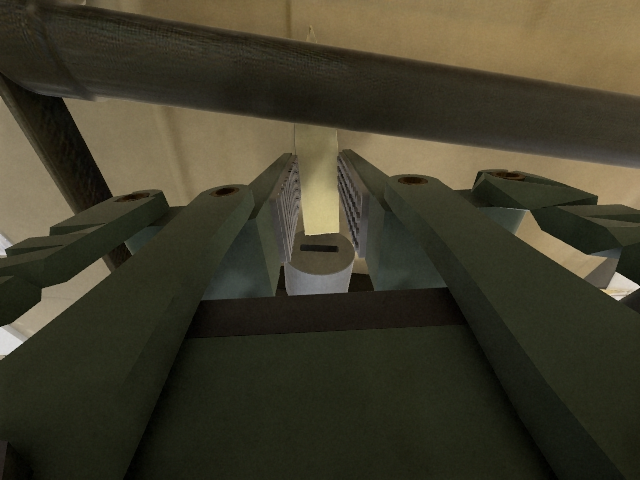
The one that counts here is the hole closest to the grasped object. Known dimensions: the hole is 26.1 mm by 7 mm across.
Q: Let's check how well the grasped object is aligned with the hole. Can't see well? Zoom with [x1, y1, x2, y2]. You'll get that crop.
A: [200, 90, 420, 310]
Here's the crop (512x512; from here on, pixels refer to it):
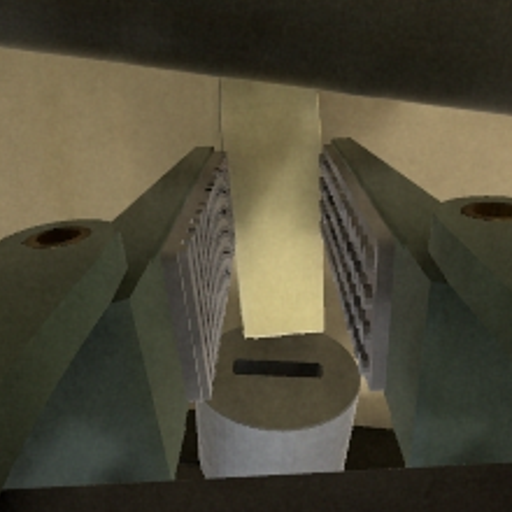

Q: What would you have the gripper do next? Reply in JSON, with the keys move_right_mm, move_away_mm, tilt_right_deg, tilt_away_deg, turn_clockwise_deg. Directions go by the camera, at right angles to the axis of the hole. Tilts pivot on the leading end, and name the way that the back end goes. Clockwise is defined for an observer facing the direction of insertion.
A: {"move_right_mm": -1.0, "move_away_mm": -2.8, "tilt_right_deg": 7, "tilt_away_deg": -6, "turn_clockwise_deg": 7}

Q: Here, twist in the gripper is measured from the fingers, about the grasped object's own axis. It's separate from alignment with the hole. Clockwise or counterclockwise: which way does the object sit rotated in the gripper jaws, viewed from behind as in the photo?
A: Counterclockwise

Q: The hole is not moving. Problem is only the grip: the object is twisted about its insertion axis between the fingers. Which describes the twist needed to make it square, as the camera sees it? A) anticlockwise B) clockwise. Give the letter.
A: B
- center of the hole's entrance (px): (277, 368)
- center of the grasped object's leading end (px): (284, 333)
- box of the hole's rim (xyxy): [231, 358, 323, 378]
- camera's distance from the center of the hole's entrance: 14.4 cm
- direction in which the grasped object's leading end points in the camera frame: [0.06, 0.85, 0.52]
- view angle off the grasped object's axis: 60.5°
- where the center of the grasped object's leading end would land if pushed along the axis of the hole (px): (281, 362)
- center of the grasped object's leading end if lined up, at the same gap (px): (279, 339)
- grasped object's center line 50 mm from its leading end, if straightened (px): (297, 149)
